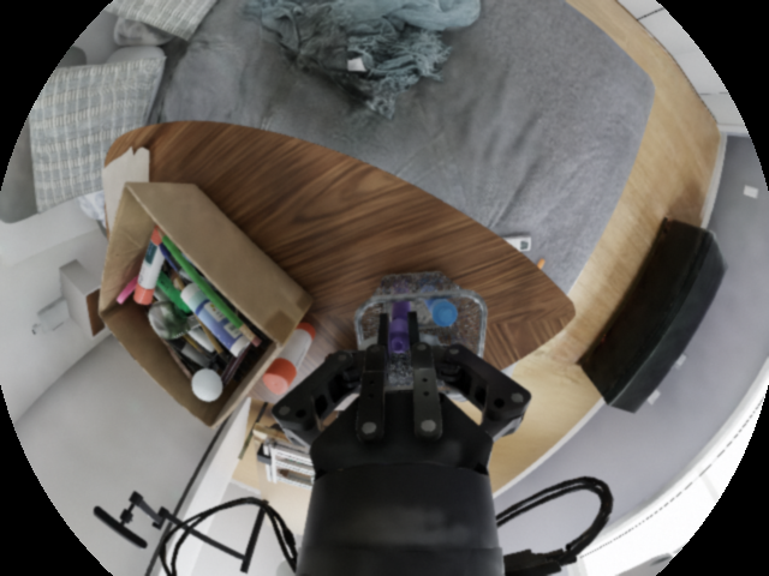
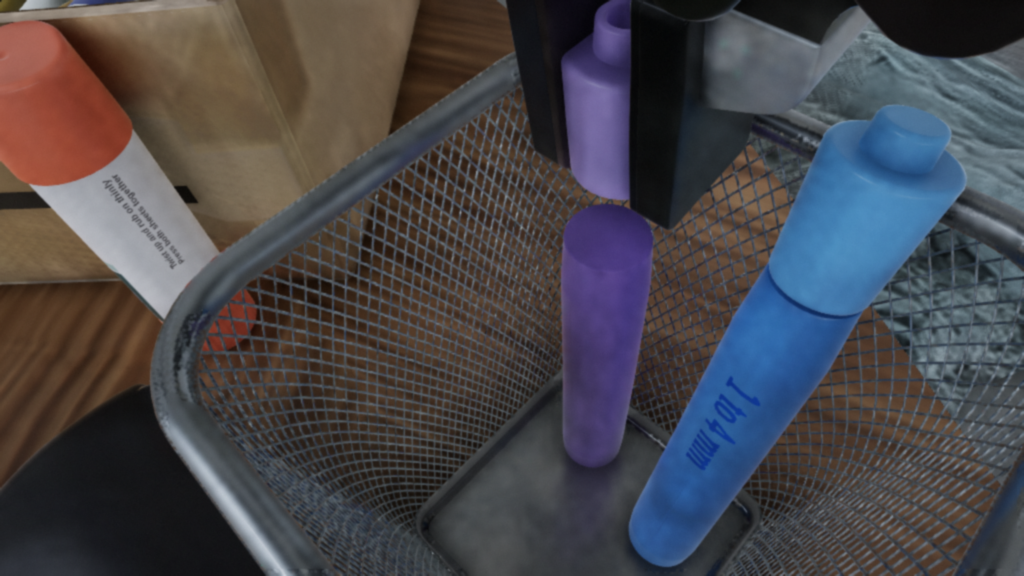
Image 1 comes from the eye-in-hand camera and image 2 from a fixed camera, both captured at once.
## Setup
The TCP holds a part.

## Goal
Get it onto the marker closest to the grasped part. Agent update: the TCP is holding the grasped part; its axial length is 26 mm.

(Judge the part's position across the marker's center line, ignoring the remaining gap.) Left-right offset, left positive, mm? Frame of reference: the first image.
1.8 mm

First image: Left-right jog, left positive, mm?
-1.8 mm

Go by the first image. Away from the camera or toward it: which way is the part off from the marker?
toward

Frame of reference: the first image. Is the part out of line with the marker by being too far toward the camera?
Yes
